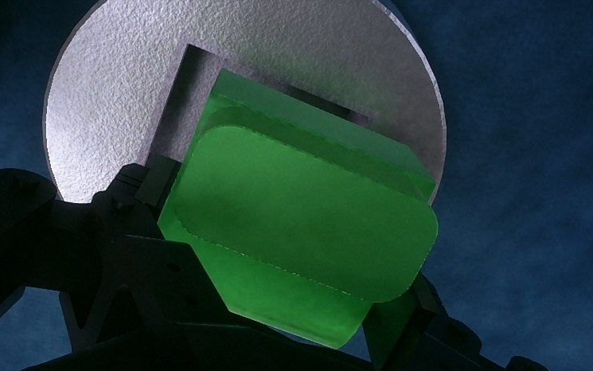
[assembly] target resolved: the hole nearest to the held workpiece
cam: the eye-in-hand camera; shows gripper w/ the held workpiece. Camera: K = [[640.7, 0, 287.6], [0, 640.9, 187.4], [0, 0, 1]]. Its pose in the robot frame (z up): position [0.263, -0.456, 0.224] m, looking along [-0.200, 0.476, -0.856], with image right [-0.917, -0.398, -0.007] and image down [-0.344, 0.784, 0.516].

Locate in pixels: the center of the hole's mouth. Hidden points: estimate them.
(245, 160)
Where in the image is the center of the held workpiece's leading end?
(277, 197)
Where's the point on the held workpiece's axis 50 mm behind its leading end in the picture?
(280, 266)
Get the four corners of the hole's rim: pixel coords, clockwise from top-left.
(187, 42), (369, 117), (292, 257), (130, 200)
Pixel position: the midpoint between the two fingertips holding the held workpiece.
(274, 235)
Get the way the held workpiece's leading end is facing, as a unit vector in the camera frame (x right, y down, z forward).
[-0.03, -0.33, 0.95]
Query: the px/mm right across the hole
2.9
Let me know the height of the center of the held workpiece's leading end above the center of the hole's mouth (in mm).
22.4 mm
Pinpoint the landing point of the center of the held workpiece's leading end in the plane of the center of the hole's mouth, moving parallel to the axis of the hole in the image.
(278, 163)
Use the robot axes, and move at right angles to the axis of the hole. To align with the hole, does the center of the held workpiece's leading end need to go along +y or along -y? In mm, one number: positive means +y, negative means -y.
3.8
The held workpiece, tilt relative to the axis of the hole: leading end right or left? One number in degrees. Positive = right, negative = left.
-0.9
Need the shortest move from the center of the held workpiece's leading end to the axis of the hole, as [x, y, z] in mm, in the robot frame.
[11.2, 3.8, 0.0]
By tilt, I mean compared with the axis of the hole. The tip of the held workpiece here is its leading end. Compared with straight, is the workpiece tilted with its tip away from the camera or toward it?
It's tilted with its tip away from the camera.
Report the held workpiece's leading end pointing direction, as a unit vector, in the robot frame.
[-0.05, 0.21, -0.98]
